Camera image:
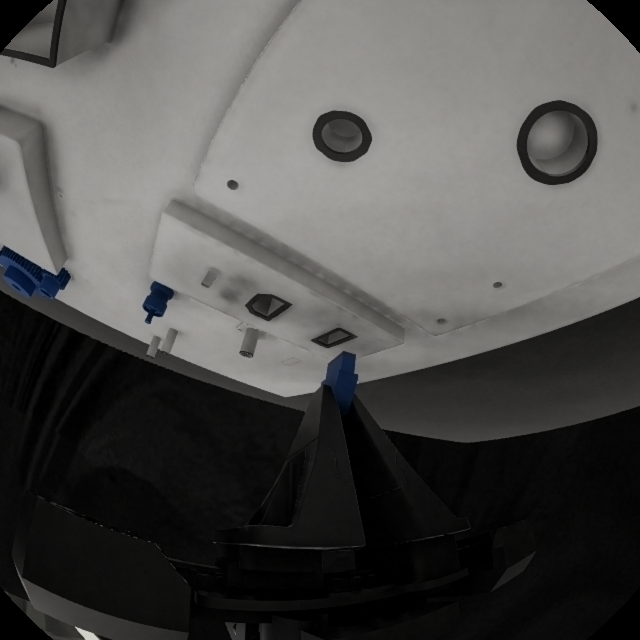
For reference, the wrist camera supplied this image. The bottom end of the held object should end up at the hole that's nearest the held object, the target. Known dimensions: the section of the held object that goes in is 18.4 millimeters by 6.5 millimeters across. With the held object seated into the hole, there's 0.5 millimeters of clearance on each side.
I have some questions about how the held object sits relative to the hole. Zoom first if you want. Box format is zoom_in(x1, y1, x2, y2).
zoom_in(310, 310, 420, 420)
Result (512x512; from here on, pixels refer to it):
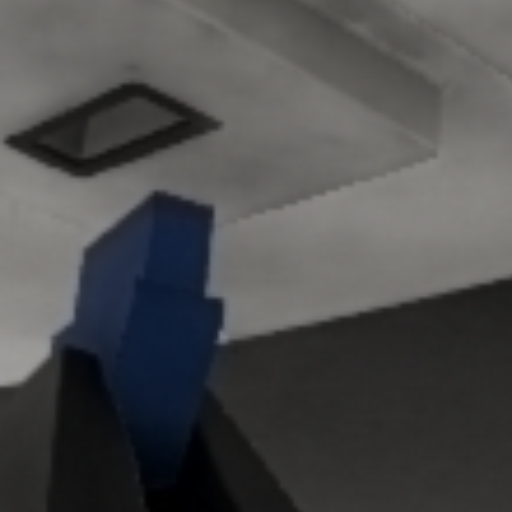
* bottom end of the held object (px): (146, 229)
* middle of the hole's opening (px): (107, 134)
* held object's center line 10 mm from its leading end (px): (134, 321)
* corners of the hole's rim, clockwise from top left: (25, 143), (138, 94), (195, 123), (79, 168)
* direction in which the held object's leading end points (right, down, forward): [0.15, -0.85, 0.51]
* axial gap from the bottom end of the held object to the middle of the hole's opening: 10 mm
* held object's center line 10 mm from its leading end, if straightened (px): (132, 322)
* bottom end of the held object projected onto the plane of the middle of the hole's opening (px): (159, 142)

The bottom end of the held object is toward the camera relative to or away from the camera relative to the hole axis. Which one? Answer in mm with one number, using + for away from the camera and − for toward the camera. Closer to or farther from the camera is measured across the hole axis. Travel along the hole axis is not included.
0

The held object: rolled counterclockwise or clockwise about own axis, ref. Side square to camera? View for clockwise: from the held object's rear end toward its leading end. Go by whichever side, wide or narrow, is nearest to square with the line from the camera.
clockwise

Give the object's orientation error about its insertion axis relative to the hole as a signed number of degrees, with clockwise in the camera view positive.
-15°

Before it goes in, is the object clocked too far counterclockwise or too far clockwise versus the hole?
counterclockwise

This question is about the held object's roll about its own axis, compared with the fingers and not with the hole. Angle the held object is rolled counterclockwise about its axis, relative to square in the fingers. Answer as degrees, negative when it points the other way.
7

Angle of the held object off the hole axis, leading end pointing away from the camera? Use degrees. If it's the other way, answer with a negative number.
2
